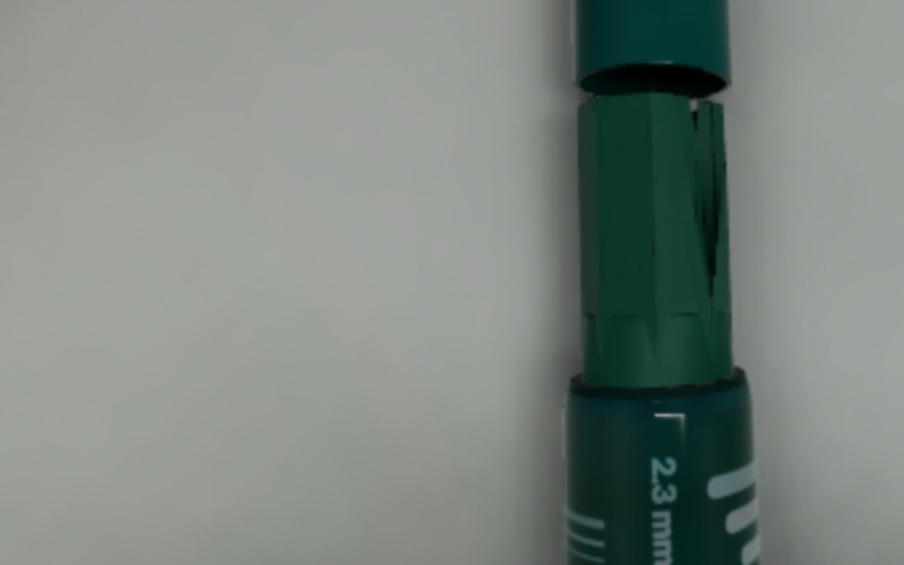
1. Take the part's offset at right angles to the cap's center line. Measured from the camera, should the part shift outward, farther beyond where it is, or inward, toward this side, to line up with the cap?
Outward
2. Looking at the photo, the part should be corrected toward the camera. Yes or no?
No
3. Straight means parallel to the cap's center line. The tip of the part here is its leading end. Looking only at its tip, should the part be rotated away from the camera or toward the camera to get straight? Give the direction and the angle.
Away from the camera, 3°
